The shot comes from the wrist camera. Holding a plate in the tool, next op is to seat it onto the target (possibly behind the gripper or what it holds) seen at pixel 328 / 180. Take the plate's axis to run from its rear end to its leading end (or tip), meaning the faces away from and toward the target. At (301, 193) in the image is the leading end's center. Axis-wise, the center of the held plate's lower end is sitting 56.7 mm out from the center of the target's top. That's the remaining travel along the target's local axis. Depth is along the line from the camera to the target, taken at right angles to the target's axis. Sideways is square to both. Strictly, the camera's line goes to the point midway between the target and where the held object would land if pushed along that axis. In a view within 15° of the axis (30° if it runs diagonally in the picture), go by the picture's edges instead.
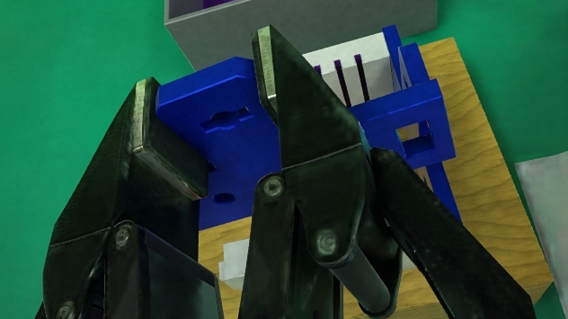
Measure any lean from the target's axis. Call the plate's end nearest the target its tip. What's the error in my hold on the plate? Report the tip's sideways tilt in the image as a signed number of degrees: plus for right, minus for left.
7°

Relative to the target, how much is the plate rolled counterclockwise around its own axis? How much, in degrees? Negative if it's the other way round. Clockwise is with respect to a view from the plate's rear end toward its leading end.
-1

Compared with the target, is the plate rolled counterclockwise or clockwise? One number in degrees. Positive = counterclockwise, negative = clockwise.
-1

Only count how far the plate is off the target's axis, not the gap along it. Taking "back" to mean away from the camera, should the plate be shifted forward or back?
back

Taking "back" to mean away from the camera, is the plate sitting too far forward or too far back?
too far forward

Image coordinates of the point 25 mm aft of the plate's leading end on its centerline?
(270, 160)

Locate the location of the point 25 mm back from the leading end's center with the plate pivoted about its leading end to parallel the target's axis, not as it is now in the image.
(281, 158)

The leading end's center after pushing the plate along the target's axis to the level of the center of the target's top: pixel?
(332, 247)
